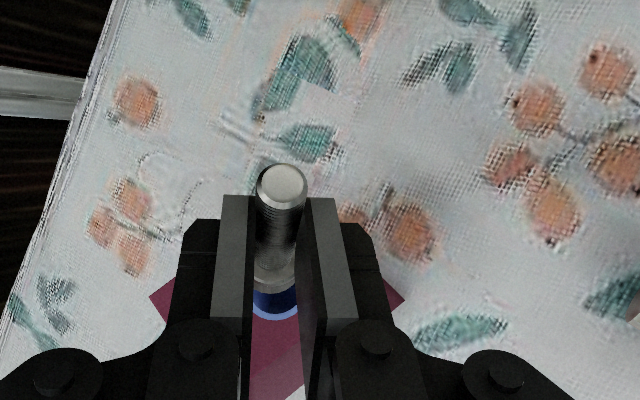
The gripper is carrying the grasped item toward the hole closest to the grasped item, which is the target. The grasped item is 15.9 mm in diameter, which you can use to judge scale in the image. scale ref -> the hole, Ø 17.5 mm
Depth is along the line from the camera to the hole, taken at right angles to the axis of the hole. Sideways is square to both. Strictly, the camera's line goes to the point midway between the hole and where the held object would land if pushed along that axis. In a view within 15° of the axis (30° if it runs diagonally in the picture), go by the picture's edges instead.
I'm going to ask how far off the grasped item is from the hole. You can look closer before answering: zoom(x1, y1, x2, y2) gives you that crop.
zoom(110, 90, 420, 400)
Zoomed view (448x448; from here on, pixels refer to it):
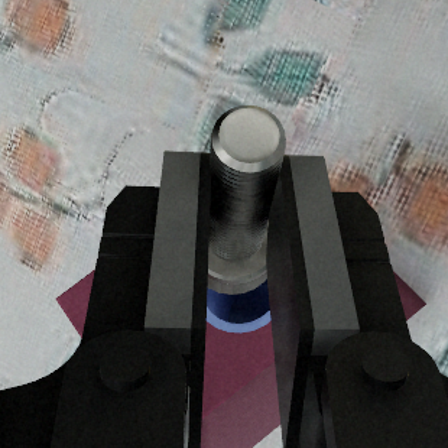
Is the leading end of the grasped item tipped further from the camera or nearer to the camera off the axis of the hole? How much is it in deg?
further, 8 degrees
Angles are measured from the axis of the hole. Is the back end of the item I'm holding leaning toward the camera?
Yes.
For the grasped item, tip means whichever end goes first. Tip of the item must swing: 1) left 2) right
2
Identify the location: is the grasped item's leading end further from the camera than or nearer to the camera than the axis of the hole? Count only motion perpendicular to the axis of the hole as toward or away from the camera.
nearer
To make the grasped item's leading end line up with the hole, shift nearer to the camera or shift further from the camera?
further
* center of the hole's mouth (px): [240, 284]
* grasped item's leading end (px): [231, 252]
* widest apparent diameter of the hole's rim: 82 px
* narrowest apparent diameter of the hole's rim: 76 px
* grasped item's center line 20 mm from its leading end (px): [237, 213]
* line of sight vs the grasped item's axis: 18 degrees
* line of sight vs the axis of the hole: 20 degrees
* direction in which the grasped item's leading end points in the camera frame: [-0.12, 0.40, 0.91]
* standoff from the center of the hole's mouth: 36 mm
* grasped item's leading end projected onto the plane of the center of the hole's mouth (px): [264, 307]
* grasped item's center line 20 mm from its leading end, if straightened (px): [207, 211]
